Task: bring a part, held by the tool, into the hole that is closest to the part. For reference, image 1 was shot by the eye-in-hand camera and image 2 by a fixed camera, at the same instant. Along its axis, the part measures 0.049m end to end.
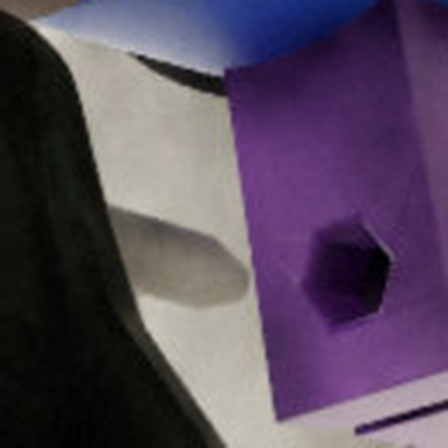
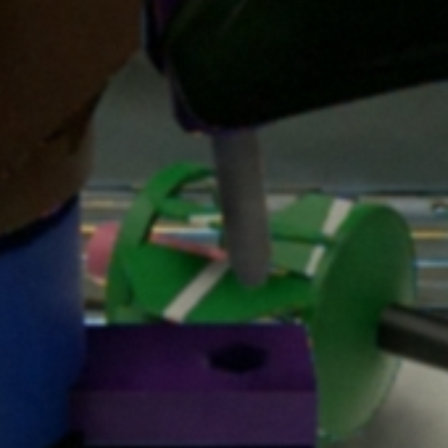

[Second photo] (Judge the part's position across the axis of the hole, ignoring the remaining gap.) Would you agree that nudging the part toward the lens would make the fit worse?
Yes
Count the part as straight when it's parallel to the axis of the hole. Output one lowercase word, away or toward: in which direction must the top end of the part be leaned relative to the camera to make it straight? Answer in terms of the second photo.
away
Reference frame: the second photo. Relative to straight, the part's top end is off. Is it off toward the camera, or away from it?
toward
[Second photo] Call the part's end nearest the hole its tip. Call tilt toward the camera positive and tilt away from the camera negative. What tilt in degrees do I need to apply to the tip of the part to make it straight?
+6°
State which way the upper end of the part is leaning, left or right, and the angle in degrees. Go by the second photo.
Left, 6 degrees
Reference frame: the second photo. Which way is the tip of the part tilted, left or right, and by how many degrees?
Right, 6 degrees
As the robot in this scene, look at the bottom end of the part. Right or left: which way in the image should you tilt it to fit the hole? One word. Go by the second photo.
left
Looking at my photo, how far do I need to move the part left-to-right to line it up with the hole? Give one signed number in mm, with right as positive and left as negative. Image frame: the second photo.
-2.2 mm
